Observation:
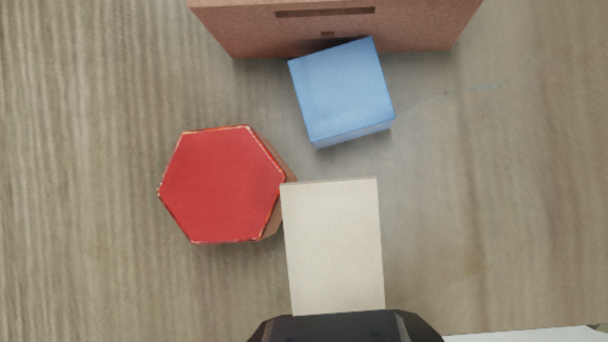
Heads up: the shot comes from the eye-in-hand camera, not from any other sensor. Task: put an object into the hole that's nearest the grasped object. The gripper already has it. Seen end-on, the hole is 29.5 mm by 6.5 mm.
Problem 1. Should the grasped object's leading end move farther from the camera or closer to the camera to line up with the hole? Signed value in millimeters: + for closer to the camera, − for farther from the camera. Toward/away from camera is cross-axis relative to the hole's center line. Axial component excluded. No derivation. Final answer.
0.3
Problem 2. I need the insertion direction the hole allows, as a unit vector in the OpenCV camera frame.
[-0.03, -1.00, 0.02]
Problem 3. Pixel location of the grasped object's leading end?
(327, 180)
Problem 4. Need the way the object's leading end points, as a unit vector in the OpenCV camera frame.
[-0.09, -0.95, -0.29]
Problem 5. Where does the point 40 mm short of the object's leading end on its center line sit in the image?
(338, 302)
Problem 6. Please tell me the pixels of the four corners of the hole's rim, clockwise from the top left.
(273, 11), (375, 6), (374, 13), (276, 18)
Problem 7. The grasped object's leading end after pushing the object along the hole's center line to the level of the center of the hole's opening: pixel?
(323, 12)
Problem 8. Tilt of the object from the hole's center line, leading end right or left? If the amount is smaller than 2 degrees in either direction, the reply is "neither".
left
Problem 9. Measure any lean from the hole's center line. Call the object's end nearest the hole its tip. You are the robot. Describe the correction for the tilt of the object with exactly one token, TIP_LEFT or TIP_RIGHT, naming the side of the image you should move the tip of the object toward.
TIP_RIGHT
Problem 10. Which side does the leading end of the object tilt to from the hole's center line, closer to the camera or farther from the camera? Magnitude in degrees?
closer, 18 degrees
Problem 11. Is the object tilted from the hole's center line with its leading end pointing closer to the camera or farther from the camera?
closer
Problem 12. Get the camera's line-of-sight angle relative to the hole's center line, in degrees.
72 degrees
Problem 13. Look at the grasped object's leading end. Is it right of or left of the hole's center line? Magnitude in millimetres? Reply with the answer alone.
left, 0.5 mm
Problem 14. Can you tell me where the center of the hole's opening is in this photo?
(324, 12)
